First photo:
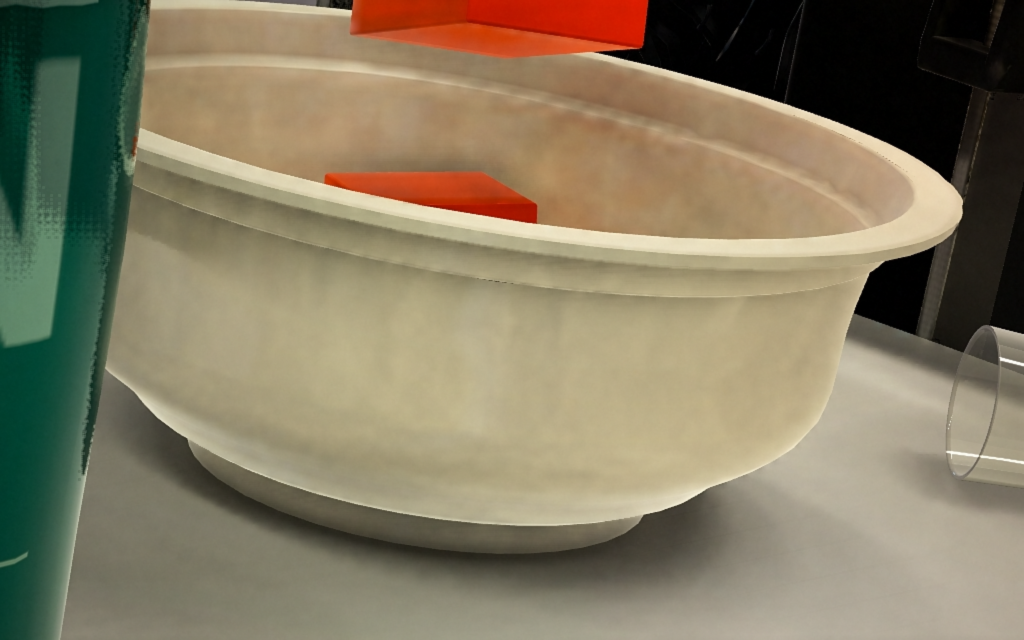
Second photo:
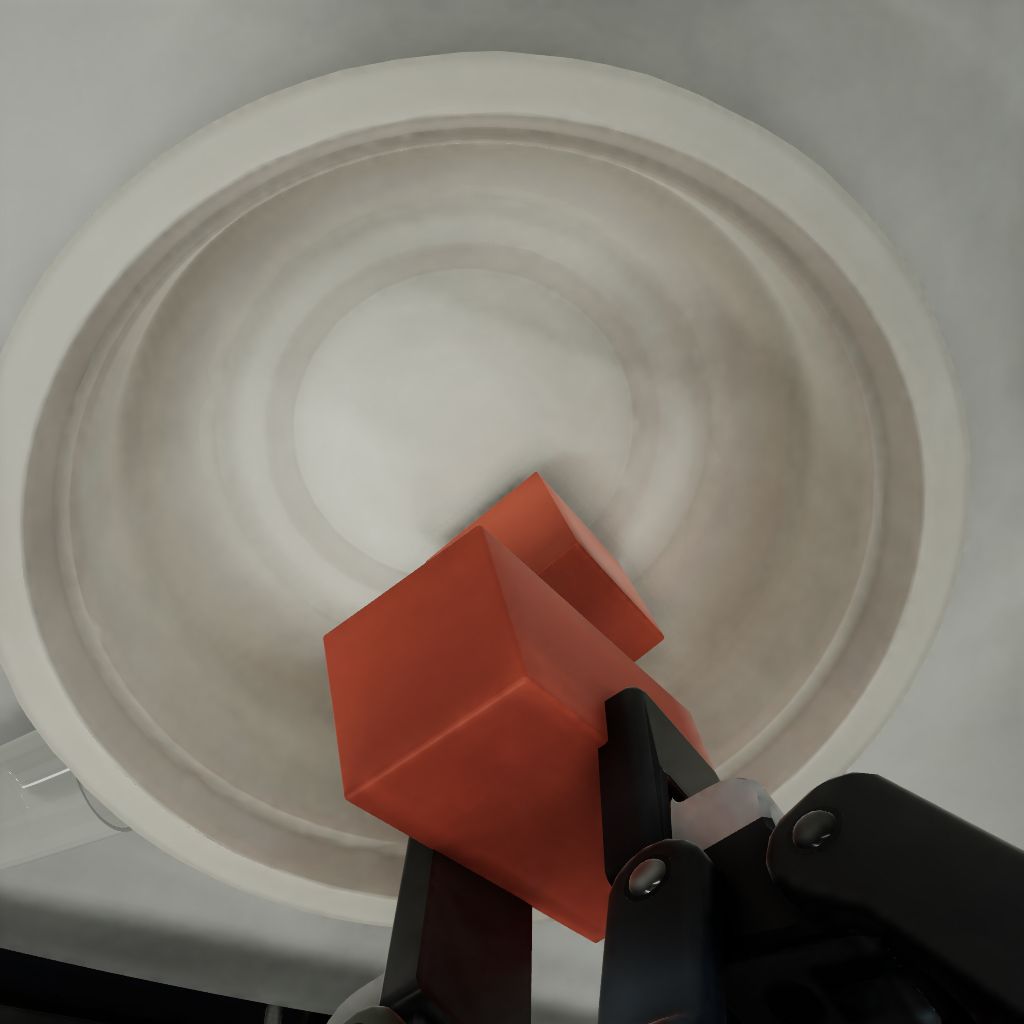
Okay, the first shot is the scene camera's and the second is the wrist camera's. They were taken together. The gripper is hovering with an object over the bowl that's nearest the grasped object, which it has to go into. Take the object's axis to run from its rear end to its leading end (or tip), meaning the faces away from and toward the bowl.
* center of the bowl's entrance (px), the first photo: x=476, y=111
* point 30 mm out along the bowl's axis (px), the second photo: x=506, y=691
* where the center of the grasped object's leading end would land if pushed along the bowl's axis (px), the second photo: x=514, y=643
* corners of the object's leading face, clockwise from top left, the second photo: x=319, y=634, x=479, y=521, x=689, y=710, x=551, y=795
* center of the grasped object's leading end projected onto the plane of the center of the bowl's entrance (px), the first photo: x=479, y=95
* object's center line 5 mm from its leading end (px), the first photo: x=492, y=11

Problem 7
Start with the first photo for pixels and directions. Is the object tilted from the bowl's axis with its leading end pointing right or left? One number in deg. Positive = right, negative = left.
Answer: 2.5

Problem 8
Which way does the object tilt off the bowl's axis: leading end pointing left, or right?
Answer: right
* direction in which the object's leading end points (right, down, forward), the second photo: [-0.21, -0.63, 0.74]
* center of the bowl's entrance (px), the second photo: x=488, y=577

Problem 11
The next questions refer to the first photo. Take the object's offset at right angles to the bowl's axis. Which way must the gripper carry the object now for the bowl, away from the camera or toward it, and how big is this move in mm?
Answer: Toward the camera, 13.5 mm.
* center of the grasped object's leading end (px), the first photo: x=488, y=42
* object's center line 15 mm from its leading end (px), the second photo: x=542, y=751

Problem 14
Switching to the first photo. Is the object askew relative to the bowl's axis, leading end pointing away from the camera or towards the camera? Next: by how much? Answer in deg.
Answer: 14.0° towards

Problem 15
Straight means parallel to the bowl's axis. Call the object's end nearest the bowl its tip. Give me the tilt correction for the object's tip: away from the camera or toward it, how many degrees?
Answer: Away from the camera, 14.0°
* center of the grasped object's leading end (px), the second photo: x=519, y=675
